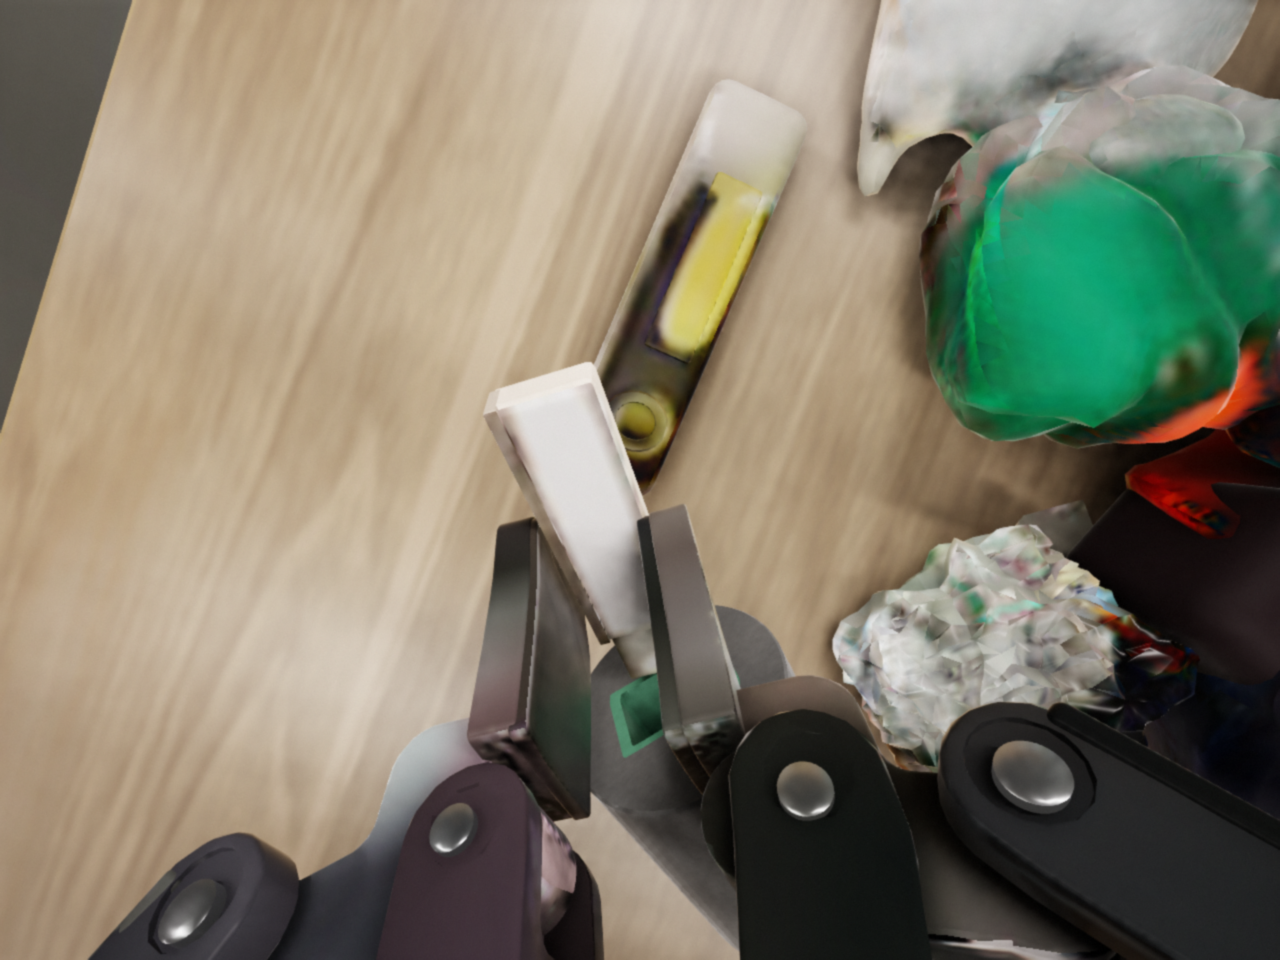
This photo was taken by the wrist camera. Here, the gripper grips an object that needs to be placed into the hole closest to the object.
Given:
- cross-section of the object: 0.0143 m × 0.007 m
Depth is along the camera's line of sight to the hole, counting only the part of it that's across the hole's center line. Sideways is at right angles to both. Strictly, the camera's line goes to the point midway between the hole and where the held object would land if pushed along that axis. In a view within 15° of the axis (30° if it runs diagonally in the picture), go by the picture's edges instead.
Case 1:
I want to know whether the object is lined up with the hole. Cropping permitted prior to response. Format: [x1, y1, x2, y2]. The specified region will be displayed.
[400, 440, 830, 870]
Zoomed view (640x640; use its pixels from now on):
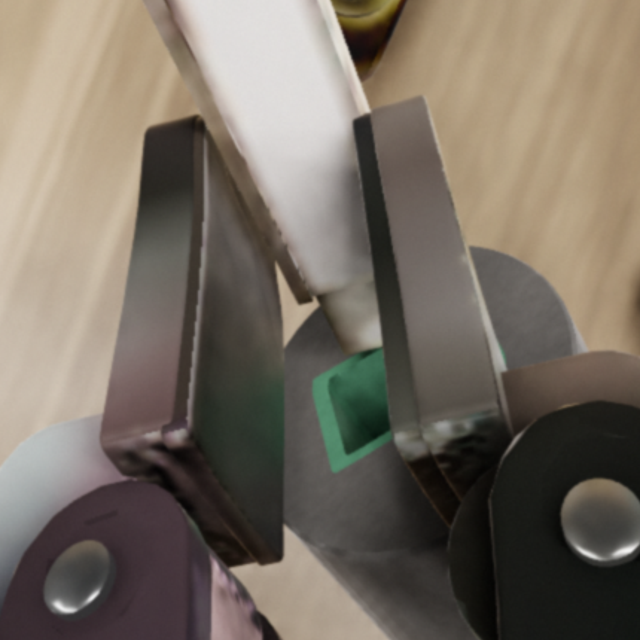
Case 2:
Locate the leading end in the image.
(387, 330)
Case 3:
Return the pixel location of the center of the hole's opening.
(405, 376)
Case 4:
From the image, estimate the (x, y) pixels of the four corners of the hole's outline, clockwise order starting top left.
(325, 380), (459, 304), (494, 372), (346, 456)
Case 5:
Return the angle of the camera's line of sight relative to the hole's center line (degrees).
44 degrees
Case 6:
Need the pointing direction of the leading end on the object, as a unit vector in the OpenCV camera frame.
[0.28, 0.78, 0.57]
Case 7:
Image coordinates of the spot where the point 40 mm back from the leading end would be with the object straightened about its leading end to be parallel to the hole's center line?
(221, 81)
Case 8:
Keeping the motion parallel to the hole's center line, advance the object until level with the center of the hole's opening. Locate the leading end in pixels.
(391, 337)
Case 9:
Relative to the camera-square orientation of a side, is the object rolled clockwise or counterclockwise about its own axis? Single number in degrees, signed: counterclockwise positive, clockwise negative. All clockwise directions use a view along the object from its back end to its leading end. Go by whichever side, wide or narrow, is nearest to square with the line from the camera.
-13
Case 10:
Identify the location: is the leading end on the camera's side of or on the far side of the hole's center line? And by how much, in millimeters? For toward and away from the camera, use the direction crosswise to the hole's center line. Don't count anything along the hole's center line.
Far side, 6 mm
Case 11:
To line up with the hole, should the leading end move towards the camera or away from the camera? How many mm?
Towards, 6 mm
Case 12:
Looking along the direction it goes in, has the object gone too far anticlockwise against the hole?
No
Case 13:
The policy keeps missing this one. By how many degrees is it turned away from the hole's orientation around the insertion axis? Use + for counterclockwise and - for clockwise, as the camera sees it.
-12°
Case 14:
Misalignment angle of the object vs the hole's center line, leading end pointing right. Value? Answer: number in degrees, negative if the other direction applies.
-7
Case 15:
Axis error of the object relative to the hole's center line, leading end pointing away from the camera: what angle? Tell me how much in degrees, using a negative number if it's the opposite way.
+9
